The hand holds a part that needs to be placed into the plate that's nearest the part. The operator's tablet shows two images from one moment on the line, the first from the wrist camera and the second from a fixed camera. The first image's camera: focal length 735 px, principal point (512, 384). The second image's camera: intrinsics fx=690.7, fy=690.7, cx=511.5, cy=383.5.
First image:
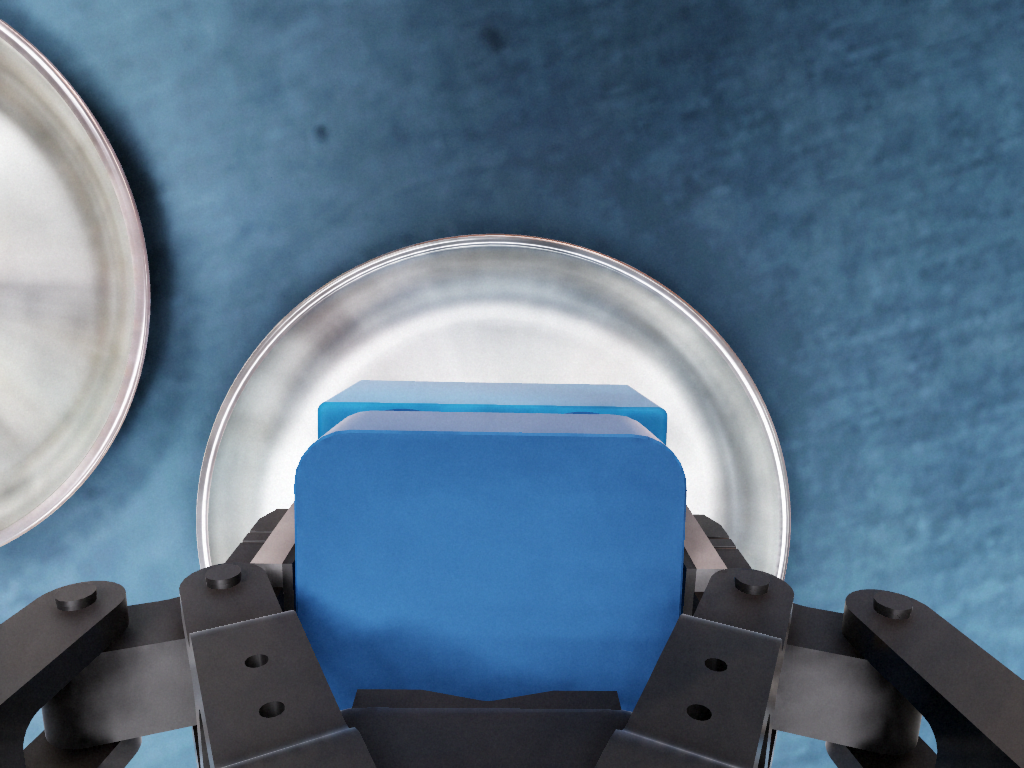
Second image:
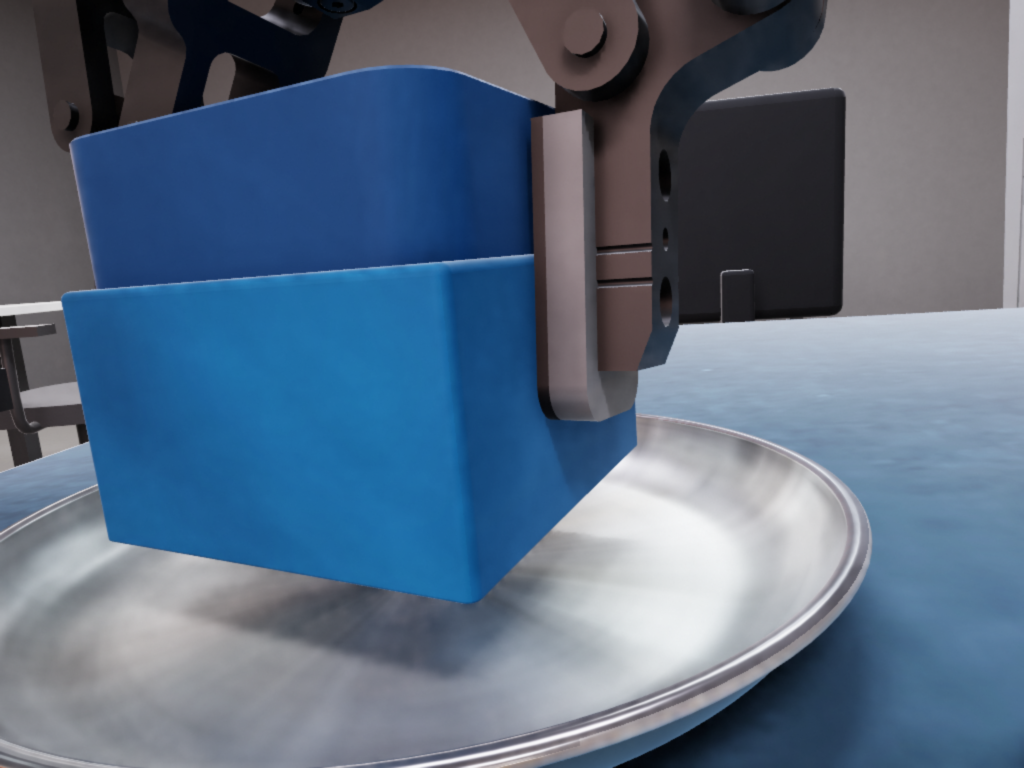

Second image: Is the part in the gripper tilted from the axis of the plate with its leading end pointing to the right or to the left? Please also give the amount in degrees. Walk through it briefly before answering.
Leading end at (403, 487)
50 mm back along its center line: (367, 173)
If it were straight, that would be at (371, 173)
The difference has a component of 4.1 px to the left
At about 6.67 px/mm, that's 4.1 / 6.67 = 0.6 mm
Its rear end leans asin(0.6 / 50) = 1° that way, so its leading end points to the right
Answer: Right, 1°

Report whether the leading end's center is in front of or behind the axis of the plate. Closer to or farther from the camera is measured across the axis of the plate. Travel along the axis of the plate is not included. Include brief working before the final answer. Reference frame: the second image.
The second image: leading end at (403, 487), plate at (419, 493)
The first image: leading end at (492, 516), plate at (496, 536)
Let g be the gap along the axis, d the offset away from the second image's camera, and s the offset to the right in the second image
s ≈ -2.6 mm
In the second image it looks 1.4 mm out along the axis: 0.95 g + 0.32 d = 1.4
In the first image it looks -4.4 mm out along the axis: 0.33 g + 0.76 d + 0.56 s = -4.4
Solving: g = 3.3 mm, d = -5.3 mm
Answer: In front

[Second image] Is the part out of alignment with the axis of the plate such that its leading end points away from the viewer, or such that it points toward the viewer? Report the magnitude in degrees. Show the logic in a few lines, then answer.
Leading end at (403, 487)
50 mm back along its center line: (367, 173)
If it were straight, that would be at (371, 173)
The difference has a component of 0.3 px toward the viewer
At about 0.9 px/mm, that's 0.3 / 0.9 = 0.3 mm
Its rear end leans asin(0.3 / 50) = 0° that way
Answer: 0°

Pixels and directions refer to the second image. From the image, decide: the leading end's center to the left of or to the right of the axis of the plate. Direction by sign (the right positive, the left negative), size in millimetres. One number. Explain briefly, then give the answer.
Leading end at (403, 487), plate at (419, 493)
Gap along the axis ≈ 3.2 mm
Pushed straight in, it lands at (404, 505)
Its miss has a component of 15.6 px to the left
Scale that way ≈ 5.95 px/mm
Offset = 15.6 / 5.95 = 2.6 mm
Answer: -2.6
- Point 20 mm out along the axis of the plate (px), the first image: (495, 568)
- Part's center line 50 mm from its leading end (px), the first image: (489, 607)
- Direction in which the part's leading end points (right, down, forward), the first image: [-0.02, -0.12, 0.99]
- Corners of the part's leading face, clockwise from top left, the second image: (103, 541), (368, 430), (639, 444), (475, 607)
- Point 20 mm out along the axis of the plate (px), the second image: (408, 380)
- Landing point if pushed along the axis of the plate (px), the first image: (492, 512)
